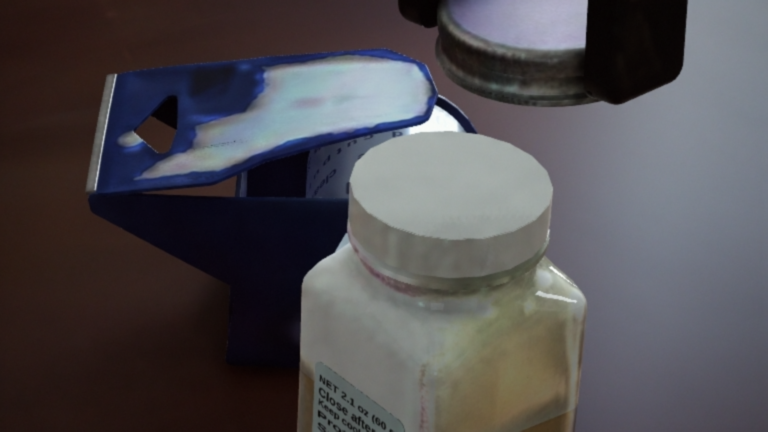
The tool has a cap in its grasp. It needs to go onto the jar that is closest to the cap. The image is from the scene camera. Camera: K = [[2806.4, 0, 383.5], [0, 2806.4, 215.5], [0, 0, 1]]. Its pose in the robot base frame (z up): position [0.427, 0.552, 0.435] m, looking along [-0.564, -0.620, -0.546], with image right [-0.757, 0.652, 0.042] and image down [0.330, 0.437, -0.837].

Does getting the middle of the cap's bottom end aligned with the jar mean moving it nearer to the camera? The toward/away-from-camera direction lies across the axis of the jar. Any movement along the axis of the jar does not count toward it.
yes
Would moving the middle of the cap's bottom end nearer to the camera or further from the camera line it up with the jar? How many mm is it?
nearer, 8.0 mm
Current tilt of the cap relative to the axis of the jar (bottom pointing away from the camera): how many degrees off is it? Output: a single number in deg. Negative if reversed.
-1.3
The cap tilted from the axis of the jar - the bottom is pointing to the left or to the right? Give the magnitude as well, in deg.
right, 5.4°
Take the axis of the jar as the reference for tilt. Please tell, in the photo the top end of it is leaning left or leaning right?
left
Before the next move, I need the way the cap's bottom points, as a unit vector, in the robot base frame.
[-0.05, 0.08, -1.00]
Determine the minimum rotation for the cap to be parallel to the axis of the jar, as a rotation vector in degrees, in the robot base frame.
[-5, -3, 0]
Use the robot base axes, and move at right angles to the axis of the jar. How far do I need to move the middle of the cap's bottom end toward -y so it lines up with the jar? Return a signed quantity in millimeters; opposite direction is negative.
6.6
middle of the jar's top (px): [451, 183]
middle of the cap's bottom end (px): [553, 50]
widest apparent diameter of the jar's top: 201 px
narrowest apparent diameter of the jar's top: 107 px
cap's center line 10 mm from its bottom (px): [552, 3]
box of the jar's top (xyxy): [350, 130, 551, 239]
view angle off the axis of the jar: 57.7°
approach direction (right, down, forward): [-0.04, 0.84, 0.55]
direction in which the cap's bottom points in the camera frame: [0.05, 0.85, 0.52]
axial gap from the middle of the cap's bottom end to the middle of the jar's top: 26.0 mm
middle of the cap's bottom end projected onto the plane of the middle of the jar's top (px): [543, 168]
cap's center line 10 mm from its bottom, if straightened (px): [557, 3]
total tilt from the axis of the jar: 5.6°
